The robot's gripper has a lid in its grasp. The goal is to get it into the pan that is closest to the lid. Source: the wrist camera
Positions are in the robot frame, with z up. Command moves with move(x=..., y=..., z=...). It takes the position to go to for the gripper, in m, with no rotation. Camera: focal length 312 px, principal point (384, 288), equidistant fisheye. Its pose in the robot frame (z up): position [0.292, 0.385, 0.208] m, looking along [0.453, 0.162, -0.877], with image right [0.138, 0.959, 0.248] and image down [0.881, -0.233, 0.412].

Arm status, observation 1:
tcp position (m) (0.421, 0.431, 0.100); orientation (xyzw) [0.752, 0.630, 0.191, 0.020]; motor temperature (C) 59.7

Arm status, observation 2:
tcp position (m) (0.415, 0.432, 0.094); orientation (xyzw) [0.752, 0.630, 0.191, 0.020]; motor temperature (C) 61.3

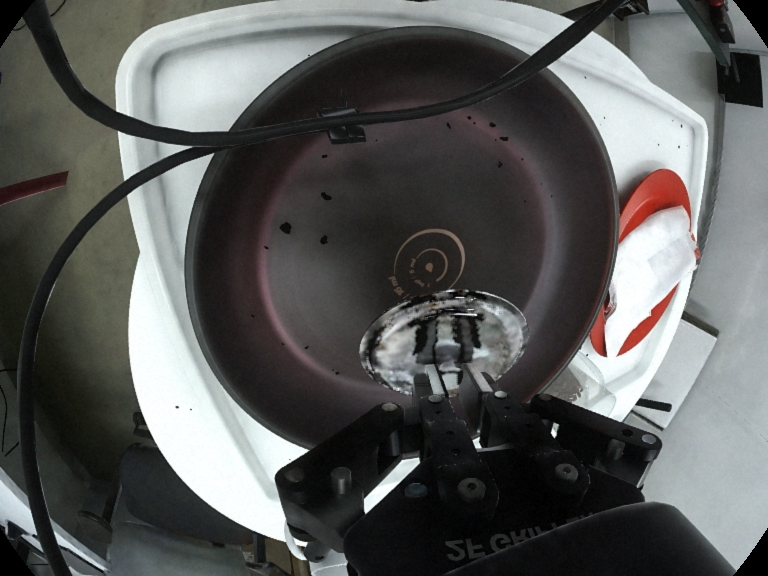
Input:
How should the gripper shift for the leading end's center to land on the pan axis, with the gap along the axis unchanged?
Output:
move(x=0.397, y=0.451, z=0.094)

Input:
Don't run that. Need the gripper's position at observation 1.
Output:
(0.421, 0.431, 0.100)

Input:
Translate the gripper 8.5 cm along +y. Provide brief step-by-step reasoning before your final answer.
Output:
Now at (0.415, 0.432, 0.094)
Move by (0.000, 0.085, 0.000)
x: 0.415 + 0.000 = 0.415
y: 0.432 + 0.085 = 0.517
z: 0.094 + 0.000 = 0.094
Final answer: move(x=0.415, y=0.517, z=0.094)
